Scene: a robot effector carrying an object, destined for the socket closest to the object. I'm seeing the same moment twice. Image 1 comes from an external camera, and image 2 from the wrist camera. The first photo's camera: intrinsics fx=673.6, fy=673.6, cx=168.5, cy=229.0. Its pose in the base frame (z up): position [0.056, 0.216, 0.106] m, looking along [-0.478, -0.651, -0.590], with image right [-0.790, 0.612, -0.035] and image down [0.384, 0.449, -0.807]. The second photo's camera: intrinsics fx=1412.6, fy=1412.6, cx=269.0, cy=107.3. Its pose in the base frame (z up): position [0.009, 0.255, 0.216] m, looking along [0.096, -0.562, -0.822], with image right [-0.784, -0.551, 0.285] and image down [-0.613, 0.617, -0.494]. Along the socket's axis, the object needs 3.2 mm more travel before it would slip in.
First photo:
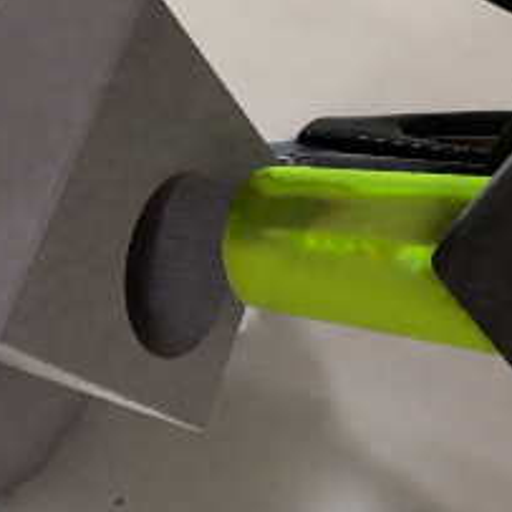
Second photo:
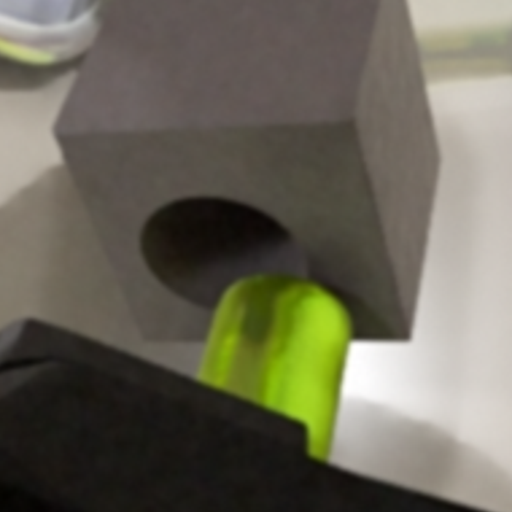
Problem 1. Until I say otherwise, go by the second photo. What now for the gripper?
Move the object 9.8 mm to the left and 3.6 mm nearer to the camera. Then slide it straight in.
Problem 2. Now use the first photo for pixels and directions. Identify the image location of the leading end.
[255, 236]
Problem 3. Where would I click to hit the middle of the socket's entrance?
[185, 264]
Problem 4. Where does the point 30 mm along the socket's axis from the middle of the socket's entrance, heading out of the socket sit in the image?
[465, 314]
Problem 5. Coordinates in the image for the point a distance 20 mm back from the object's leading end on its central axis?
[422, 256]
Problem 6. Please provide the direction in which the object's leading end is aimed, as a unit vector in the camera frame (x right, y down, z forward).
[-0.80, -0.10, 0.59]
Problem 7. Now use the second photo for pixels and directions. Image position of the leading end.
[286, 314]
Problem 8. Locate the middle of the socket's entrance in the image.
[222, 257]
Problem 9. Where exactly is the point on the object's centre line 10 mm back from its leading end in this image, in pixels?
[271, 376]
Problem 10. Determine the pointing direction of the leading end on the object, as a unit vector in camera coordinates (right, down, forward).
[0.19, -0.65, 0.74]
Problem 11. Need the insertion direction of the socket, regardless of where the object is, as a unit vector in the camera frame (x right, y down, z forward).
[0.20, -0.65, 0.73]
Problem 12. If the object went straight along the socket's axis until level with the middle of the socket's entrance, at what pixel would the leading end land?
[291, 296]
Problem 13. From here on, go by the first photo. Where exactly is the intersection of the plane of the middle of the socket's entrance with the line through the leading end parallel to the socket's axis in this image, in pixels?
[232, 233]
